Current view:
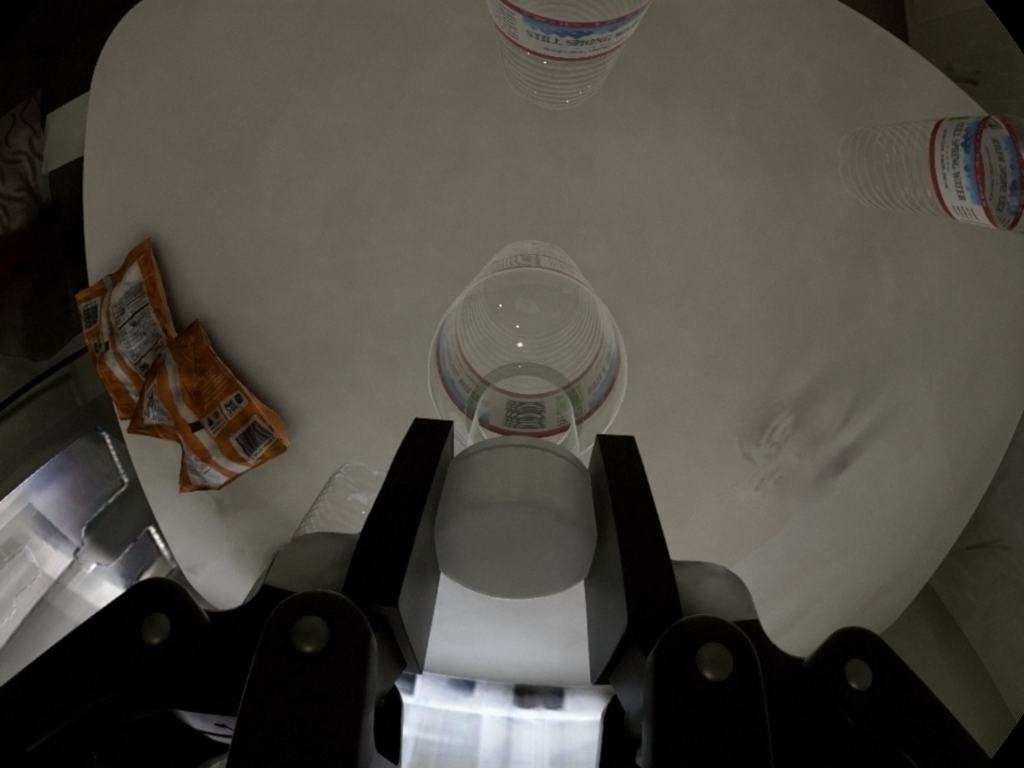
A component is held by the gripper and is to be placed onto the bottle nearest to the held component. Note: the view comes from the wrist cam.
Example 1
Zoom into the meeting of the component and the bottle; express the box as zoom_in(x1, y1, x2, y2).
zoom_in(350, 260, 700, 610)
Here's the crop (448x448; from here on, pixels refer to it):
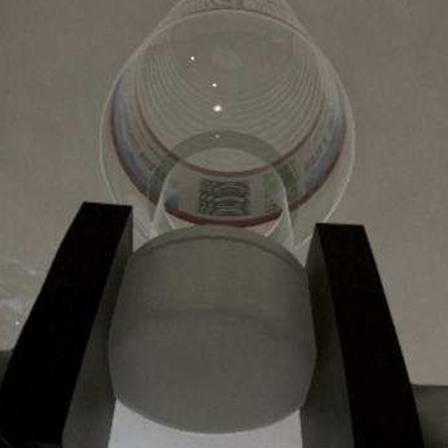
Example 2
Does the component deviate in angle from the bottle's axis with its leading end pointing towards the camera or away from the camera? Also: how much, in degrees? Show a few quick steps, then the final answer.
If it were straight, the component would be seen about 39° from end-on
It's seen about 44° from end-on
Its rear end leans 44 - 39 = 5° away from the camera, so its leading end points towards the camera
Answer: 5° towards
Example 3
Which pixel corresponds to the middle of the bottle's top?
[223, 205]
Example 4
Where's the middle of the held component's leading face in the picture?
[213, 302]
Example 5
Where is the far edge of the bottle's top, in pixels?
[219, 268]
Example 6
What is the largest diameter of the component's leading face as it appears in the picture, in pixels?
195
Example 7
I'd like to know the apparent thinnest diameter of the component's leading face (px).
137
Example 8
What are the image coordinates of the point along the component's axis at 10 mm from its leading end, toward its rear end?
[210, 354]
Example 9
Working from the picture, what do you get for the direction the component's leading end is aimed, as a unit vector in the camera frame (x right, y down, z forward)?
[0.05, -0.48, 0.88]
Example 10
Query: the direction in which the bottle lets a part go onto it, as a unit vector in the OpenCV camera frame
[0.05, -0.40, 0.92]
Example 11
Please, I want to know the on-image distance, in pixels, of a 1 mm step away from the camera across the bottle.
4.6
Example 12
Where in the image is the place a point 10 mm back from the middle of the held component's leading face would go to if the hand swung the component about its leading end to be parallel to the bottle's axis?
[210, 349]
